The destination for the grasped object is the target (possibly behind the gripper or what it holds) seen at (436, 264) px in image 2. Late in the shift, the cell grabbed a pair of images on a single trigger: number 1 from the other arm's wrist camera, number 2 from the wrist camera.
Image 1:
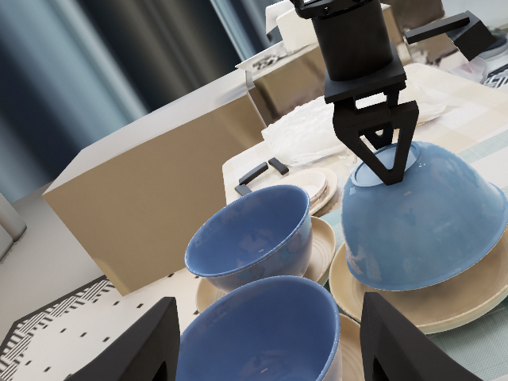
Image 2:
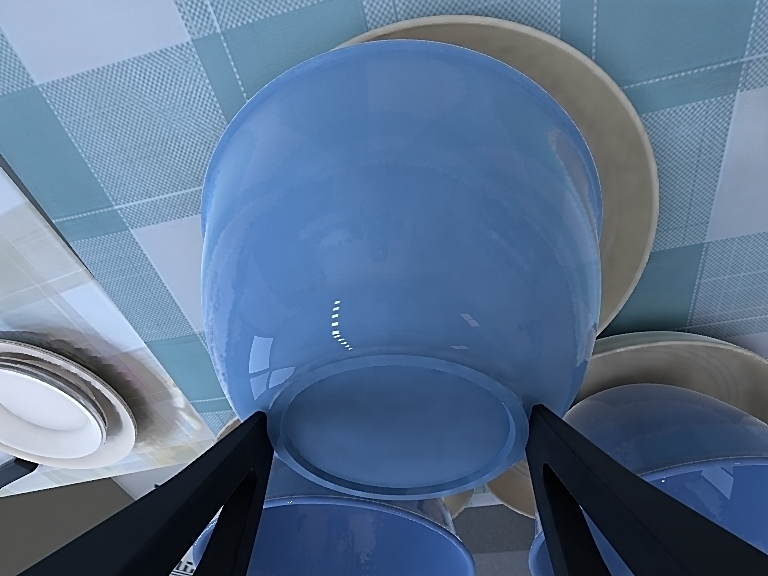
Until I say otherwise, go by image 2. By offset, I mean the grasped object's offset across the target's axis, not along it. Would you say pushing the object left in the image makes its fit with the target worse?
Yes
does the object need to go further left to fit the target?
no
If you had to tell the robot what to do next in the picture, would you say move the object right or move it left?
I'd say move it right.
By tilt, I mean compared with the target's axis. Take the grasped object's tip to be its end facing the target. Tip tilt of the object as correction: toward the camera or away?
As correction, the tip should be tilted 4.8° away from the camera.
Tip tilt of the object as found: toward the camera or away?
As found, the tip is tilted 4.8° toward the camera.
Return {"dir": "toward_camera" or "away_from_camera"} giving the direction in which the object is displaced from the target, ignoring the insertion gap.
{"dir": "toward_camera"}
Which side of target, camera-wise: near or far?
Near.
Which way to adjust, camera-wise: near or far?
Far.
